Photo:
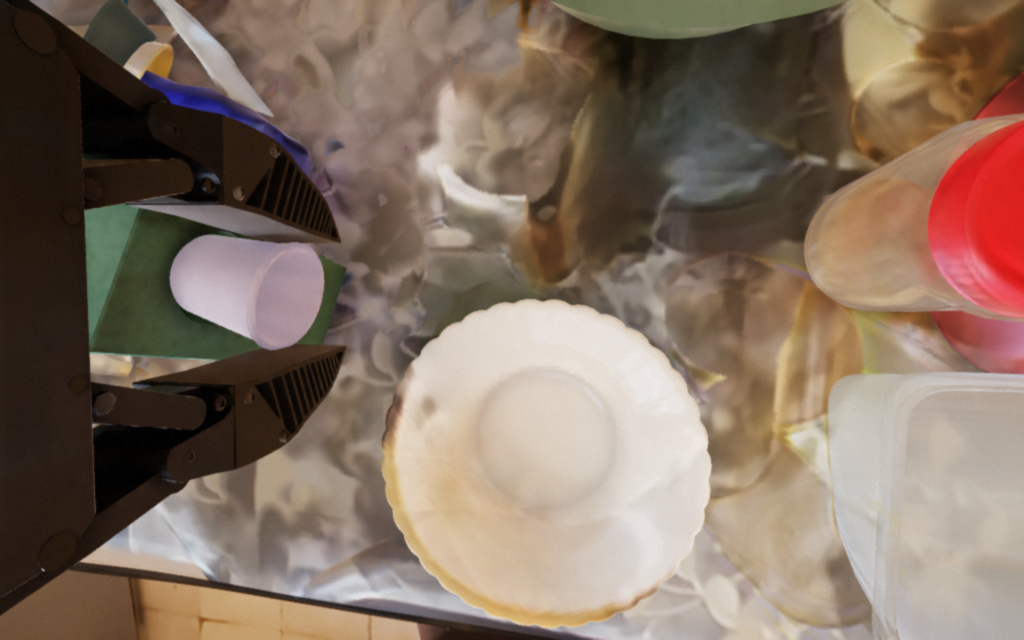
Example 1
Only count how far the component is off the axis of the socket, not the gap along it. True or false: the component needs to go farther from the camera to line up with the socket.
True
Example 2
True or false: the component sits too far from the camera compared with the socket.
False
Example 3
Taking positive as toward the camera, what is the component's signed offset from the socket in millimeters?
+8.0 mm
